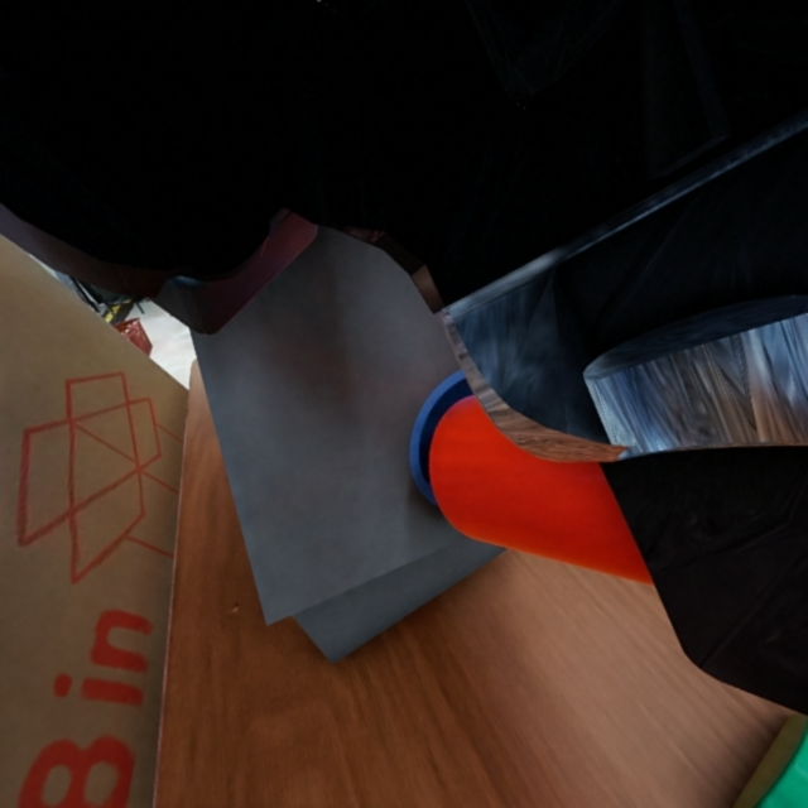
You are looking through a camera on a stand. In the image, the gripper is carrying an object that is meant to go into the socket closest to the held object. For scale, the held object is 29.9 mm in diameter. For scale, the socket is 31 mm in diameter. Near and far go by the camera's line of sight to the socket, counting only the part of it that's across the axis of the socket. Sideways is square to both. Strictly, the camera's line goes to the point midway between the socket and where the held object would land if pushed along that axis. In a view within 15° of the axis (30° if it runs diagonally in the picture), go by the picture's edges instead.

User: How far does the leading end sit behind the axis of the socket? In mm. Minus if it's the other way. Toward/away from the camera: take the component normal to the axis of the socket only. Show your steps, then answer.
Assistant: Leading end at (486, 465), socket at (477, 440)
Gap along the axis ≈ 7.2 mm
Pushed straight in, it lands at (465, 453)
Its miss has a component of 4.5 px toward the viewer
Scale that way ≈ 3.27 px/mm
Offset = 4.5 / 3.27 = 1.4 mm
Answer: -1.4
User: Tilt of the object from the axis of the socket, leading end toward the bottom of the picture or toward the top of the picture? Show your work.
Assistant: Leading end at (486, 465)
20 mm back along its center line: (573, 465)
If it were straight, that would be at (567, 512)
The difference has a component of 44.6 px toward the top of the picture
At about 6.2 px/mm, that's 44.6 / 6.2 = 7.2 mm
Its tail end leans asin(7.2 / 20) = 21° that way, so its leading end points toward the bottom of the picture
Answer: down
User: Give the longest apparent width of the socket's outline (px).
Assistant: 135
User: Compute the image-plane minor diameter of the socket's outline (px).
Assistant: 101
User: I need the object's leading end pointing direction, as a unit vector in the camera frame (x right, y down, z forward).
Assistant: [-0.50, 0.15, 0.85]
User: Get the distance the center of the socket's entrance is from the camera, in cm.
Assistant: 8.4 cm
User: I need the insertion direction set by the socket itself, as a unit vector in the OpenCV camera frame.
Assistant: [-0.45, -0.23, 0.86]
